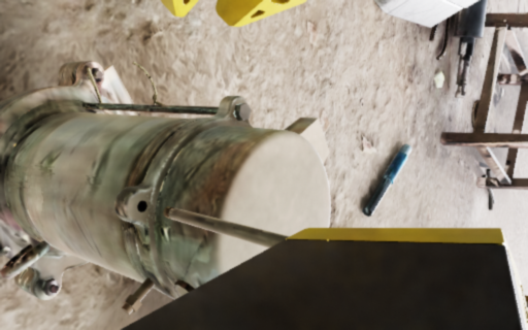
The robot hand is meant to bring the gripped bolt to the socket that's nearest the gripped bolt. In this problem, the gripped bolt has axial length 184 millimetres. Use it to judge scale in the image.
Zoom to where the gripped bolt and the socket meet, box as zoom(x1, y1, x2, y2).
zoom(80, 160, 220, 300)
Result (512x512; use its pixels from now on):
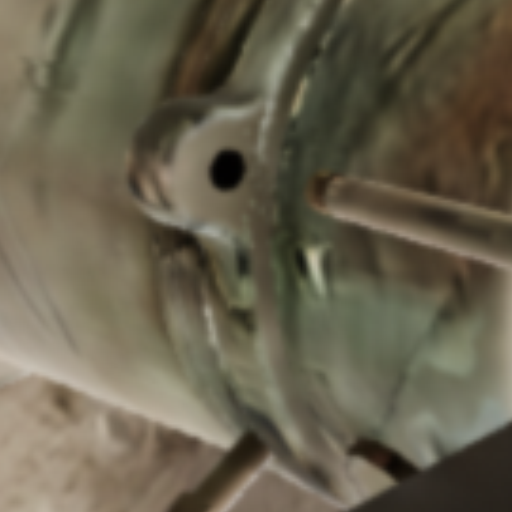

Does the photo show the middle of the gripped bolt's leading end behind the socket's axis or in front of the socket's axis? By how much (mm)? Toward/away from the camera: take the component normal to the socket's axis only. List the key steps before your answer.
Leading end at [322, 190], socket at [227, 169]
Gap along the axis ≈ 21.9 mm
Pushed straight in, it lands at [217, 166]
Its miss has a component of 10.3 px toward the viewer
Scale that way ≈ 5.92 px/mm
Offset = 10.3 / 5.92 = 1.7 mm
Answer: 1.7 mm in front

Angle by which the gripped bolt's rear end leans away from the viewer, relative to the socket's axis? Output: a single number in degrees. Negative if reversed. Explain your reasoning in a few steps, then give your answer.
If it were straight, the gripped bolt would be seen about 41° from end-on
It's seen about 22° from end-on
Its rear end leans 41 - 22 = 19° toward the viewer, so its leading end points away from the viewer
Answer: -19

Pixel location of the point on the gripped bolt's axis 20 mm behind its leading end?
[384, 207]
